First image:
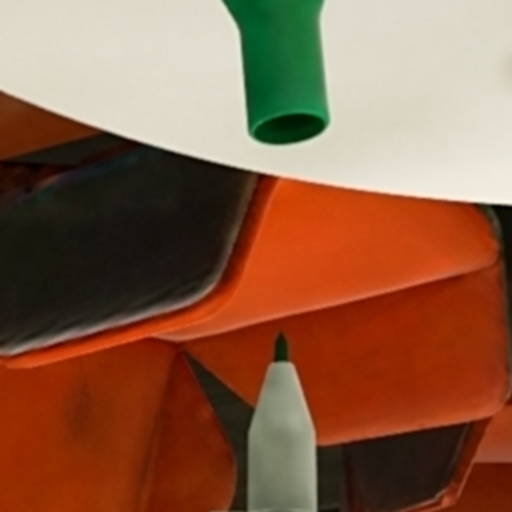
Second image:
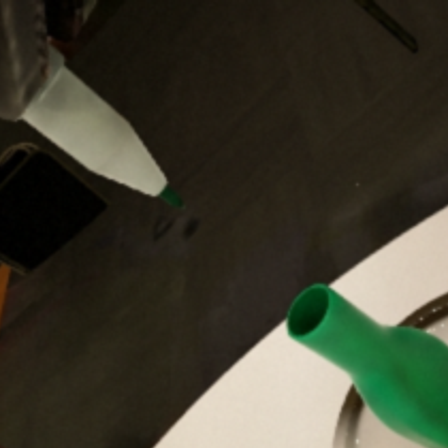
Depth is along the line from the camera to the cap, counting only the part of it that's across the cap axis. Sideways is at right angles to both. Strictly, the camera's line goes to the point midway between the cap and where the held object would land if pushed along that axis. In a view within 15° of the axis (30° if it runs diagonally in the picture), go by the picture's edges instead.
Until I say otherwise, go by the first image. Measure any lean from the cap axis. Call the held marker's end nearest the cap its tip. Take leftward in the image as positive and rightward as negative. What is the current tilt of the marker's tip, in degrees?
-4°

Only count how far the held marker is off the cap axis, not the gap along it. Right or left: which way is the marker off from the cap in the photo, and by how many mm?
Left, 3 mm
